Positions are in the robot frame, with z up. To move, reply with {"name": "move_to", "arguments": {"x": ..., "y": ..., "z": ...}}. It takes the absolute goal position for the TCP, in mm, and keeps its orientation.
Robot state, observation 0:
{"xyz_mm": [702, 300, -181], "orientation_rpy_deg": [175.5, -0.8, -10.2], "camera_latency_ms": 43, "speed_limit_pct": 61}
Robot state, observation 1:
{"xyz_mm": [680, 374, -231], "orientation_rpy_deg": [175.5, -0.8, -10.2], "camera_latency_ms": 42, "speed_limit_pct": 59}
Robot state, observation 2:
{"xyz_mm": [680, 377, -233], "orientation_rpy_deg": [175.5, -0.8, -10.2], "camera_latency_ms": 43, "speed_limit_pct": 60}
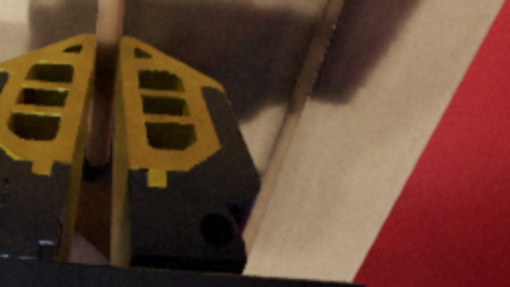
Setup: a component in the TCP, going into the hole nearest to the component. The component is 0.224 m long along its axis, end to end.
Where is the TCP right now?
[680, 377, -233]
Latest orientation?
[175.5, -0.8, -10.2]
